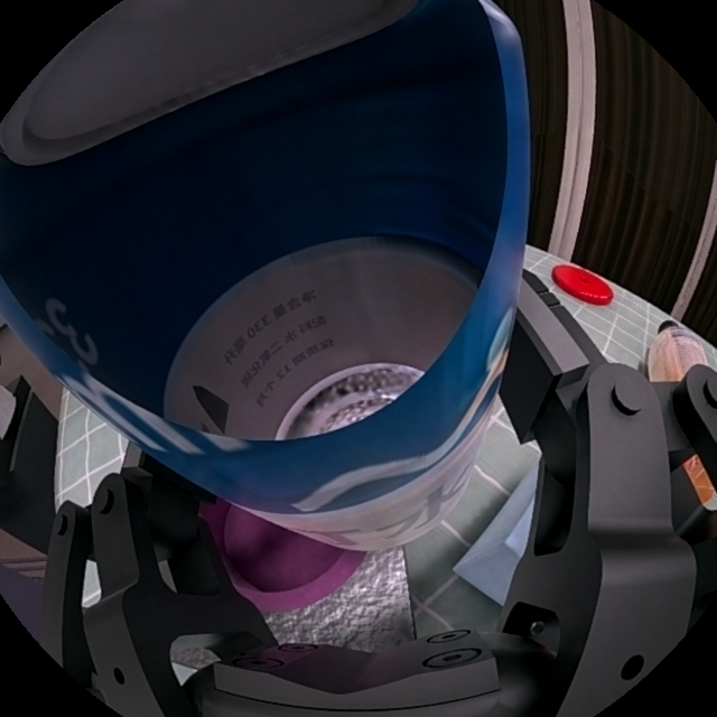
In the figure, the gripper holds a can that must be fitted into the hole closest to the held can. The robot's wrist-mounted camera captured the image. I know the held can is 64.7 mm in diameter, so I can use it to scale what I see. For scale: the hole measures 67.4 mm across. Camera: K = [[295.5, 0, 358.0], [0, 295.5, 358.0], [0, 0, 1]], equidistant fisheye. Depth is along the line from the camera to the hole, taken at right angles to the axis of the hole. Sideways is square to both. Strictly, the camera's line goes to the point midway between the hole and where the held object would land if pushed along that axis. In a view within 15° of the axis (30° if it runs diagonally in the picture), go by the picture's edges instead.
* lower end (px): (373, 457)
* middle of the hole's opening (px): (267, 506)
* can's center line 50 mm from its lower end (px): (330, 362)
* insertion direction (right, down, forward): [0.05, 0.75, 0.66]
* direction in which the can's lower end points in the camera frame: [0.22, 0.65, 0.73]
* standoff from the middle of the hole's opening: 17 mm
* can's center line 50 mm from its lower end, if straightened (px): (369, 339)
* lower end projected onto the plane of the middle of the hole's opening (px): (374, 478)
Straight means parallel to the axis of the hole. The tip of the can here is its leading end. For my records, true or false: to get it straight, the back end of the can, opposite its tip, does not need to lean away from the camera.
False
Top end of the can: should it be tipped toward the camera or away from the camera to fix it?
away
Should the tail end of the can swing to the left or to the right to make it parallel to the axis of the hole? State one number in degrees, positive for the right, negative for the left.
11
